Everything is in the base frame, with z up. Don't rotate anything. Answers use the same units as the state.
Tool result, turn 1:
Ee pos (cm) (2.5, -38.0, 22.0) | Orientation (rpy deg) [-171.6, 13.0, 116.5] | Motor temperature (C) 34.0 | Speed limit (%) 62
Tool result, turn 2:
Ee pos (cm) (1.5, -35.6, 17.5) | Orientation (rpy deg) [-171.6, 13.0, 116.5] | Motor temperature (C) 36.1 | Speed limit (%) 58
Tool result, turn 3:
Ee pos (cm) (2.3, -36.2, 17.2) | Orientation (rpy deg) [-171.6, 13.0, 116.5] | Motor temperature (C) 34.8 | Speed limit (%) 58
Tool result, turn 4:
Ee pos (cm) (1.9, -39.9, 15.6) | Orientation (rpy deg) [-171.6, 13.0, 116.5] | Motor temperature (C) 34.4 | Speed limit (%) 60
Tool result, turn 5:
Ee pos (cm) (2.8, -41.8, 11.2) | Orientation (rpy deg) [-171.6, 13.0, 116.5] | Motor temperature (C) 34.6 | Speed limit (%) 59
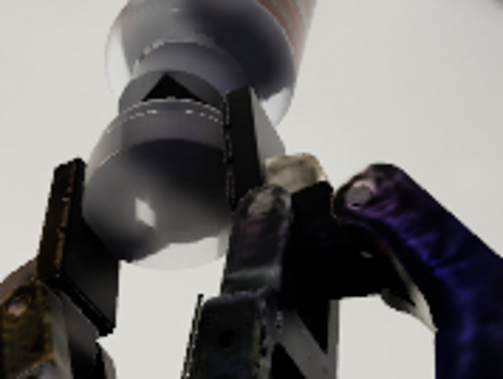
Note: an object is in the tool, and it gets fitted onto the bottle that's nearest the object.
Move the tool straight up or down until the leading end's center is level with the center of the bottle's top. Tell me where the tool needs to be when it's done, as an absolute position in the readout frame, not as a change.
(2.8, -41.8, 9.2)
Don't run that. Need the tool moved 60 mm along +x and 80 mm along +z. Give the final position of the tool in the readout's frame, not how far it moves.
(8.8, -41.8, 19.2)
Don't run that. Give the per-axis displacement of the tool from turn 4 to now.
(0.9, -1.9, -4.4)
